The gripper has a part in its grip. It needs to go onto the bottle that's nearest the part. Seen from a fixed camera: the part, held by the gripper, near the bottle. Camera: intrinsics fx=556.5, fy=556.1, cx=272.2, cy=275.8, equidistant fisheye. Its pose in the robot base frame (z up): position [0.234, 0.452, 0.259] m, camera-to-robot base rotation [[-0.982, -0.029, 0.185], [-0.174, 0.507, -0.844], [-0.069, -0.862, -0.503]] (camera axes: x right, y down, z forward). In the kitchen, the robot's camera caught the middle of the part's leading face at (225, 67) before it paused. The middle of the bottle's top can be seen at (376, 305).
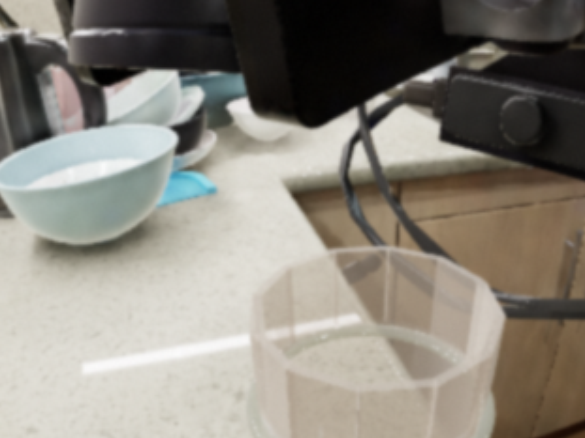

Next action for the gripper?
Tilt the part's top 9° left and 7° closer to the camera, pivoting on its leading end. Move the part 18.8 mm right and 10.7 mm closer to the camera. Then push it straight on.

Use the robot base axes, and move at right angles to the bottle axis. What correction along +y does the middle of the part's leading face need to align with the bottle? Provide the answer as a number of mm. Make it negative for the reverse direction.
7.9

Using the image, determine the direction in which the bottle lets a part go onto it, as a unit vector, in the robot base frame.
[0.00, 0.00, -1.00]

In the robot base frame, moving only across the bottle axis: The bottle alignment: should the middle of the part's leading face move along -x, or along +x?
-x

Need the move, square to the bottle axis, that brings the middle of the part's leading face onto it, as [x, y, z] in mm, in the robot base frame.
[-20.1, 7.9, 0.0]

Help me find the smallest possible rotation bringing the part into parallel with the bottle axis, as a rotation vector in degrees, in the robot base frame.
[-8, 8, 0]
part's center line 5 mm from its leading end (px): (227, 30)
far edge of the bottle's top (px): (362, 245)
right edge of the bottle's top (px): (498, 298)
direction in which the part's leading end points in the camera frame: [-0.09, 0.91, 0.40]
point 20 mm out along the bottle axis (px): (379, 166)
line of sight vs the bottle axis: 57°
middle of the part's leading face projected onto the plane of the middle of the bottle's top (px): (245, 272)
